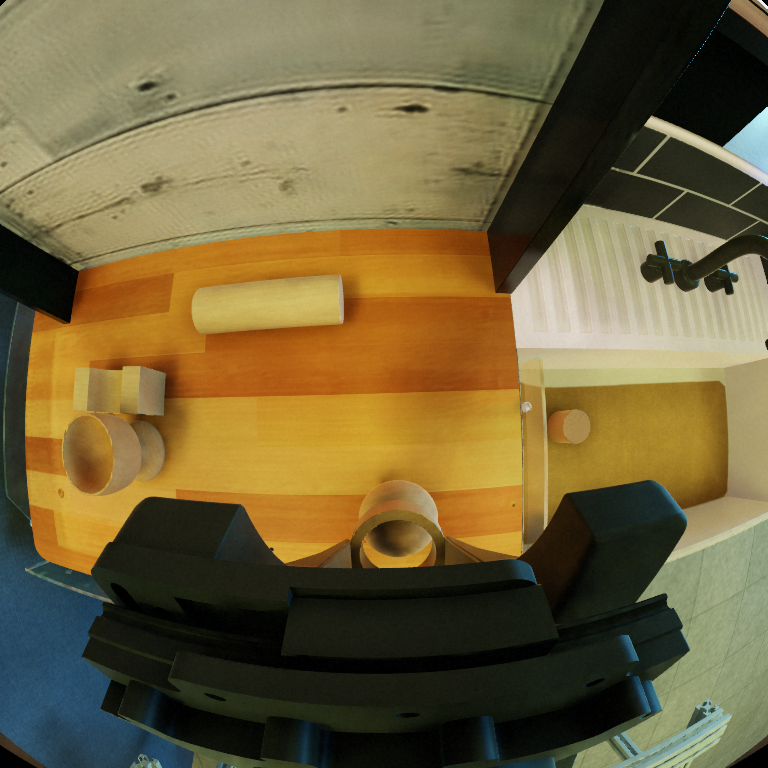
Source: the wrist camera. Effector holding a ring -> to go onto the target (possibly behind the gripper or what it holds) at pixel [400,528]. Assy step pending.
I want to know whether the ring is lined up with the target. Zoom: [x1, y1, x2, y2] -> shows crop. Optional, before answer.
[350, 490, 470, 610]
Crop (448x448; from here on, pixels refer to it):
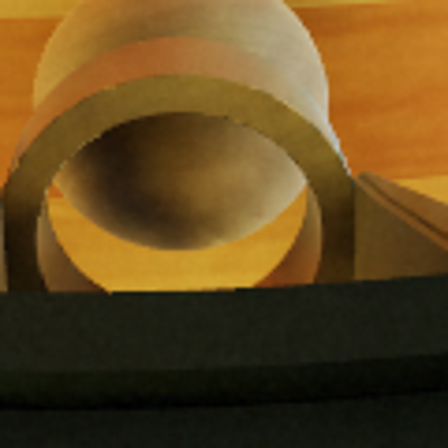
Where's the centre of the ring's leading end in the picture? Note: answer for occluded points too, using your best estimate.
(177,194)
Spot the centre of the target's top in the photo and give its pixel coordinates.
(188,145)
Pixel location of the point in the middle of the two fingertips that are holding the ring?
(169,209)
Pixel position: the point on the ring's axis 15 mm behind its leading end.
(179,242)
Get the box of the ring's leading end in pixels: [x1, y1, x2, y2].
[9, 36, 343, 338]
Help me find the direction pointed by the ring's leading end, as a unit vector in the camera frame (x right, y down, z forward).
[0.02, 0.04, 1.00]
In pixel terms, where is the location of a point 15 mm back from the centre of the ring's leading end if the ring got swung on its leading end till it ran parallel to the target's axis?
(183,233)
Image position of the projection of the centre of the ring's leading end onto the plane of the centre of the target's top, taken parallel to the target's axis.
(176,186)
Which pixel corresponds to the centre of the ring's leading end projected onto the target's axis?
(190,152)
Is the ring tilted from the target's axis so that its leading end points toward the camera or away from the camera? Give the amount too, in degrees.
toward, 3.9°
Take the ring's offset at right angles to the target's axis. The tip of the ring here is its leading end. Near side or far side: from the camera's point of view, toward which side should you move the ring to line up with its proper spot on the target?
Near side
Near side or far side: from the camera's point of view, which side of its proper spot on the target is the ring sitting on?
Far side
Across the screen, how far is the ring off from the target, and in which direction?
2 mm to the left
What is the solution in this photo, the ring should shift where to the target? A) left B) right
B
